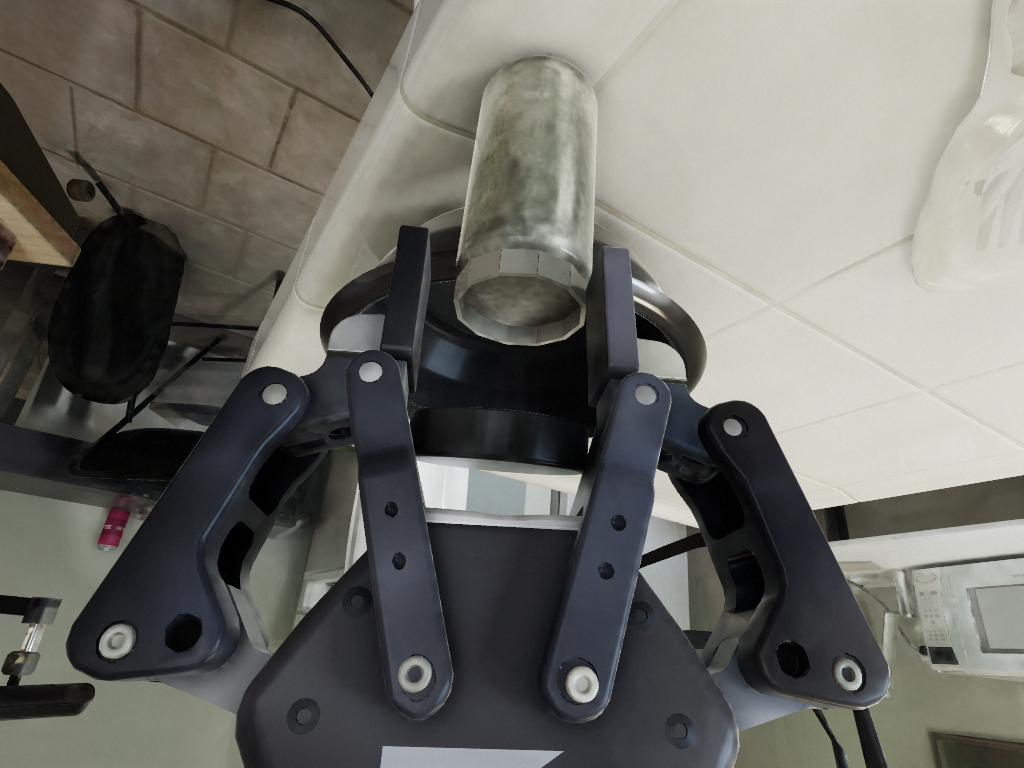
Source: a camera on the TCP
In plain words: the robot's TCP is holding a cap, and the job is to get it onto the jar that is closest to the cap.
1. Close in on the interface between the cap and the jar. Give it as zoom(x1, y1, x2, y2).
zoom(360, 180, 690, 510)
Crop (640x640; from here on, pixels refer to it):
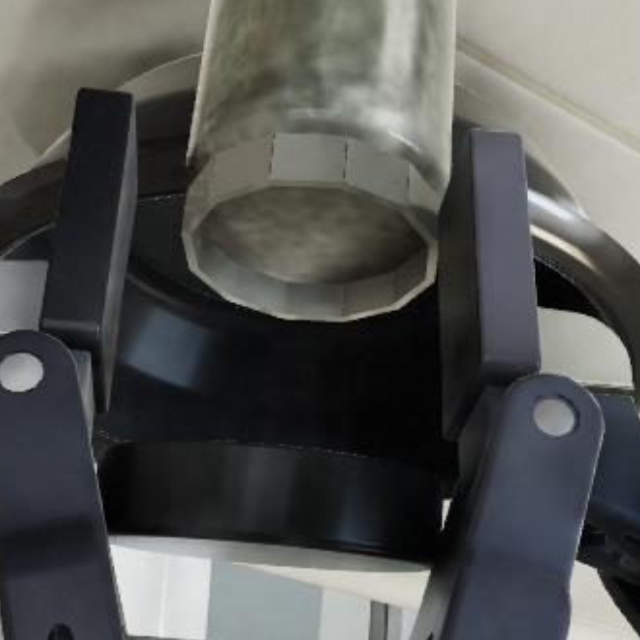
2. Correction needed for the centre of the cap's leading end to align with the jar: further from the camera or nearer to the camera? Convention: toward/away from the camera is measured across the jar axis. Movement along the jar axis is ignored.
Further
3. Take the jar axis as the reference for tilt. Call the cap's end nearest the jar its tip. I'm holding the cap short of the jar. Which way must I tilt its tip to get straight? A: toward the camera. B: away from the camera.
B
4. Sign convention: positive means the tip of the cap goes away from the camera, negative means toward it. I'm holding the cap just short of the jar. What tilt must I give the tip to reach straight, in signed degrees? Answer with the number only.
14.1
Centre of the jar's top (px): (310, 257)
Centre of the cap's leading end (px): (272, 470)
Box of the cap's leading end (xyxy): [100, 438, 444, 495]
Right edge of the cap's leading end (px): (443, 486)
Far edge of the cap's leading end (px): (271, 490)
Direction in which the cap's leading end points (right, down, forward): [0.09, -0.98, 0.20]
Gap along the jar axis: 37.0 mm
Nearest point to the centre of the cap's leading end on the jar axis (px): (289, 489)
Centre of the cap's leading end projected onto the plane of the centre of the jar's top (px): (295, 232)
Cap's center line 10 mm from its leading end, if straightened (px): (264, 544)
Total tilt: 14.1°
